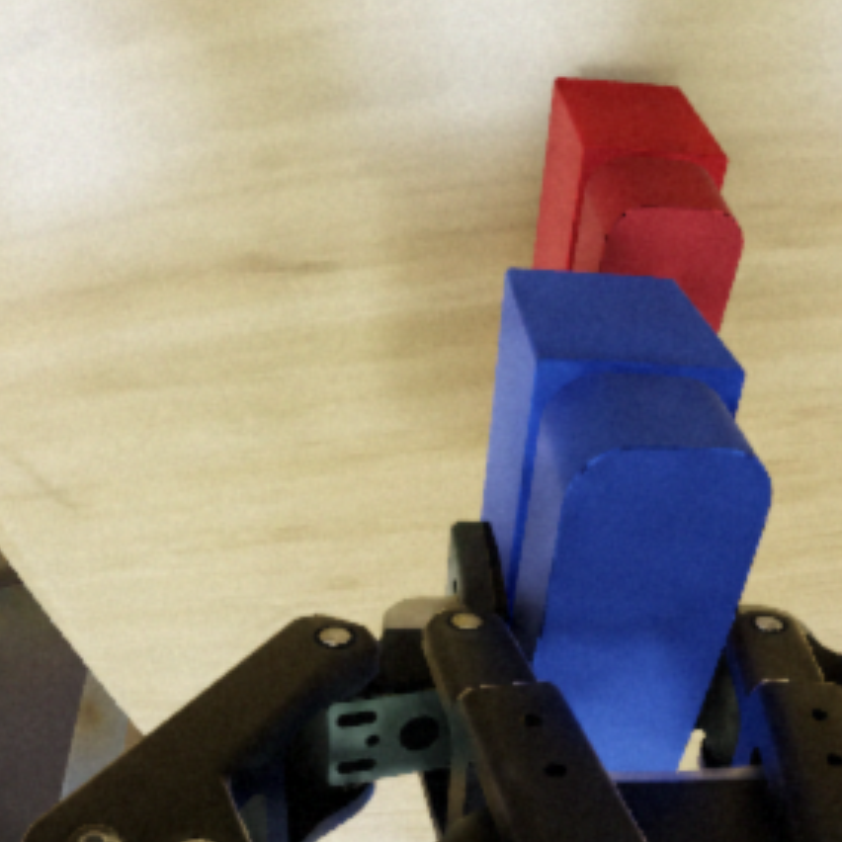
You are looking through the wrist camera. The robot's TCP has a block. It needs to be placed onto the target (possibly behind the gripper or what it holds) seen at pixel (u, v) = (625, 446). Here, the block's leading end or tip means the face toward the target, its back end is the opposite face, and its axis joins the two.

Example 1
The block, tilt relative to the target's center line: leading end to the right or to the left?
left
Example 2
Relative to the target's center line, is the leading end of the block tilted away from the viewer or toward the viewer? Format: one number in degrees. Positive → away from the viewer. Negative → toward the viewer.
14
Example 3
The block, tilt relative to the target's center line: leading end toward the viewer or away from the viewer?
away
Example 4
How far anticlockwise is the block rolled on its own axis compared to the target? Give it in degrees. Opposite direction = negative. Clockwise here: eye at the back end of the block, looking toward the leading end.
-1
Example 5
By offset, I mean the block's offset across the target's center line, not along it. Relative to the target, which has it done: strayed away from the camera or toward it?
away
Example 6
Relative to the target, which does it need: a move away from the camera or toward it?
toward
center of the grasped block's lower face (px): (549, 559)
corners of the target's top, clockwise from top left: (609, 202), (755, 213), (629, 602), (528, 604)
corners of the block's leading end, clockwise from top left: (505, 267), (675, 278), (571, 753), (451, 753)
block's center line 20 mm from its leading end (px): (563, 623)
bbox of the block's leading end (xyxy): [451, 267, 675, 753]
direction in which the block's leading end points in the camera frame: [0.02, -0.53, 0.85]
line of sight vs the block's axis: 39°
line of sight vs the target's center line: 47°
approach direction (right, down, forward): [0.01, -0.73, 0.68]
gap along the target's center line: 25.9 mm
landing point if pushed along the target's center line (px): (536, 470)
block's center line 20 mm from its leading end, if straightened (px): (559, 639)
